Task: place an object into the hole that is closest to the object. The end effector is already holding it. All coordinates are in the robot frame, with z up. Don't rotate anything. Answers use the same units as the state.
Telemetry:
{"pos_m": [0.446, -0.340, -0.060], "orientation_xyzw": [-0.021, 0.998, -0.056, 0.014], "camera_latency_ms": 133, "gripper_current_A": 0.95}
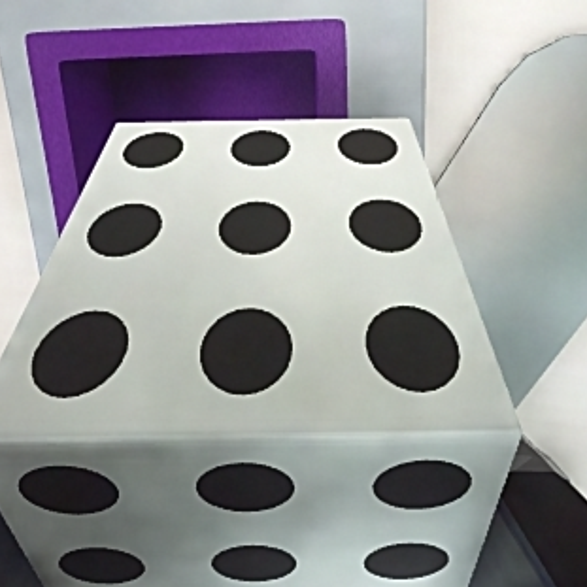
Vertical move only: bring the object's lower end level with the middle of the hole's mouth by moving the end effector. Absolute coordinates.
[0.446, -0.340, -0.077]
